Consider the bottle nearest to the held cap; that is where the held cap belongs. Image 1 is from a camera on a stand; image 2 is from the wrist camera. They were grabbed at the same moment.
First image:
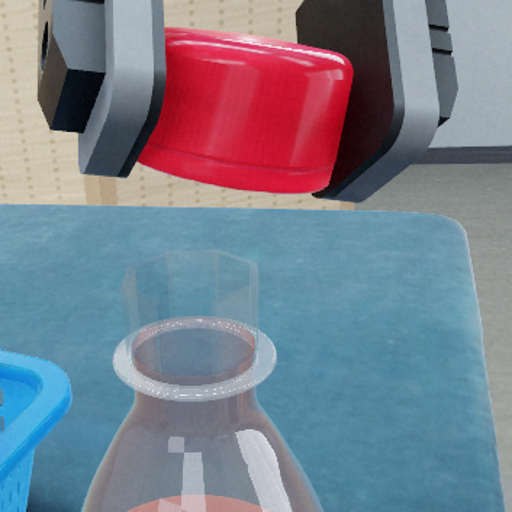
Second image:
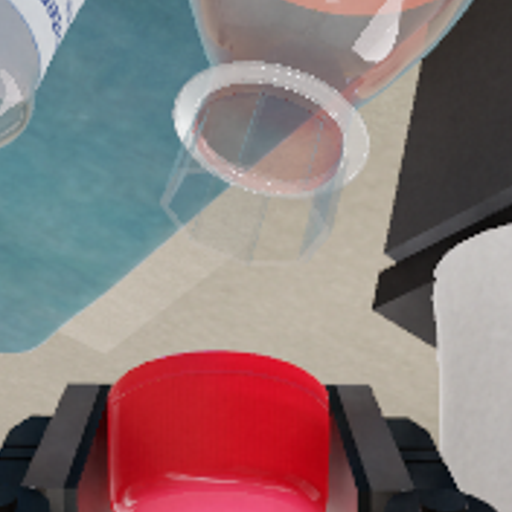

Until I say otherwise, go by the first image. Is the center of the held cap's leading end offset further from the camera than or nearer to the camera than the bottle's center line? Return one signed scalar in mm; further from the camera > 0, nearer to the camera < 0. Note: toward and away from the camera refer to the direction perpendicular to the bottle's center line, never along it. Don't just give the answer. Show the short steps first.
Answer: The first image: leading end at [221, 164], bottle at [190, 275]
The second image: leading end at [218, 400], bottle at [243, 218]
Let g be the gap along the axis, d the offset away from the first image's camera, and s the offset to the right in the first image
s ≈ 5.7 mm
In the first image it looks 16.7 mm out along the axis: 0.92 g + 0.4 d - 0.01 s = 16.7
In the second image it looks 26.4 mm out along the axis: 0.82 g - 0.56 d + 0.07 s = 26.4
Solving: g = 23.5 mm, d = -12.1 mm
=> -12.1
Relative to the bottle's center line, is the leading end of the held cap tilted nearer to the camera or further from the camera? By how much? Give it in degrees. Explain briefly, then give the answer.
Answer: If it were straight, the held cap would be seen about 75° from end-on
It's seen about 79° from end-on
Its tail end leans 79 - 75 = 4° further from the camera, so its leading end points nearer to the camera
=> 4° nearer
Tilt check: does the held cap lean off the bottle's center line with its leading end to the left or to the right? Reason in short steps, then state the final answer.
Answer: Leading end at [221, 164]
10 mm back along its center line: [237, 97]
If it were straight, that would be at [220, 97]
The difference has a component of 17.2 px to the right
At about 7.01 px/mm, that's 17.2 / 7.01 = 2.5 mm
Its tail end leans asin(2.5 / 10) = 14° that way, so its leading end points to the left
=> Left
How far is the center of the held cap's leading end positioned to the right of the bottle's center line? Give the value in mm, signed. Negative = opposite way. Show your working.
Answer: Leading end at [221, 164], bottle at [190, 275]
Gap along the axis ≈ 23.5 mm
Pushed straight on, it lands at [223, 302]
Its miss has a component of 32.8 px to the right
Scale that way ≈ 5.73 px/mm
Offset = 32.8 / 5.73 = 5.7 mm
=> 5.7
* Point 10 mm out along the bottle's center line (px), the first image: [188, 224]
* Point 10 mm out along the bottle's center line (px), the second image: [227, 273]
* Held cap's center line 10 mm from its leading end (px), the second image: [218, 466]
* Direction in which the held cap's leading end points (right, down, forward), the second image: [0.02, -0.78, 0.63]
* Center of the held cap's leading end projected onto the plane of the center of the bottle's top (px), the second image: [255, 268]
